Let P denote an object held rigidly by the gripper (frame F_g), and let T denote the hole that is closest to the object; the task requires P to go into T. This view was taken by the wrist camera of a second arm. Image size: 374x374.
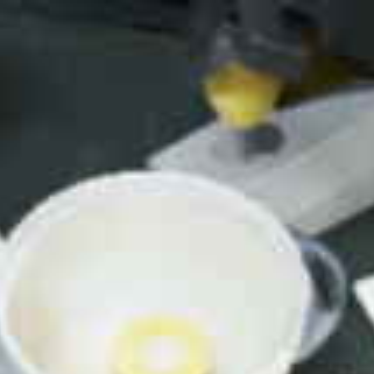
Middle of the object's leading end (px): (242, 127)
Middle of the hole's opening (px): (248, 144)
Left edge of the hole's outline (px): (212, 152)
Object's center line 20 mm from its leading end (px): (243, 77)
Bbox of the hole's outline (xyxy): [213, 122, 285, 166]
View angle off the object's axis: 65°
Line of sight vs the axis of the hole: 60°
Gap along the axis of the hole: 9.7 mm
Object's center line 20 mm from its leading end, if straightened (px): (233, 80)
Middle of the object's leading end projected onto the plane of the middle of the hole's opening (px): (246, 149)
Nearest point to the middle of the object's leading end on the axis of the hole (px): (244, 122)
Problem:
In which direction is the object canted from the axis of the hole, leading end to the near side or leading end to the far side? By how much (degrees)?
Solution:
Near side, 4°
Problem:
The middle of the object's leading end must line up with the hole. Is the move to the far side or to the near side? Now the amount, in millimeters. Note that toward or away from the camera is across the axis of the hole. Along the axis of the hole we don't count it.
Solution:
Can't tell exactly from this view: somewhere between 0.0 mm and 12.0 mm to the far side. I'd look again from closer, or from another side.
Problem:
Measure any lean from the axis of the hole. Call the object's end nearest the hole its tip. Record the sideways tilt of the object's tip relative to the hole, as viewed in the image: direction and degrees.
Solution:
Left, 12°
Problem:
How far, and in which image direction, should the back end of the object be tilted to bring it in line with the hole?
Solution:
12° to the left
